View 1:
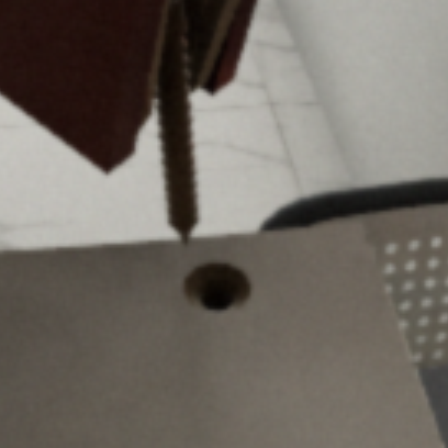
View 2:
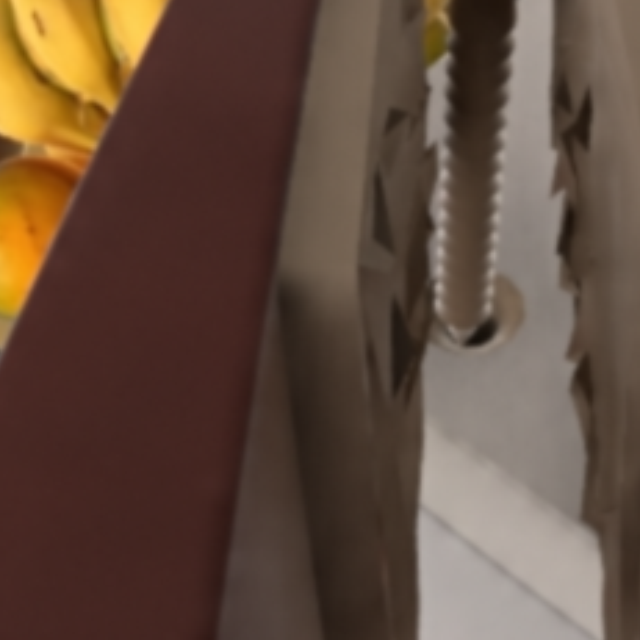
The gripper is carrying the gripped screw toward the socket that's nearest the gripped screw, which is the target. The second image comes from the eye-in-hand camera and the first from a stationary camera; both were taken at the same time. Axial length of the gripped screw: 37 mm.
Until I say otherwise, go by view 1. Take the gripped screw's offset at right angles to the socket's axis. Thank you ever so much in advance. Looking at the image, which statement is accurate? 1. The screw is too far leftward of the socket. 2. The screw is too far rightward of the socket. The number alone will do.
1
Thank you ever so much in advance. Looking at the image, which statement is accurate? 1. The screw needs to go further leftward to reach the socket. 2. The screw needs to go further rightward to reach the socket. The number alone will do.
2
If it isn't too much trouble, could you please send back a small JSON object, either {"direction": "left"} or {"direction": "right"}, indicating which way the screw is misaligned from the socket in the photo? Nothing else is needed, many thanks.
{"direction": "left"}
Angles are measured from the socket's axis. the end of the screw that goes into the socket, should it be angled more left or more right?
left
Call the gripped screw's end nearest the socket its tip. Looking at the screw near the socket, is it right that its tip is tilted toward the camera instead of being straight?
No
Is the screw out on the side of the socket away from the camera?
Yes
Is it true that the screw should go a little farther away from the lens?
No
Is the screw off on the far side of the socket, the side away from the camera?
Yes
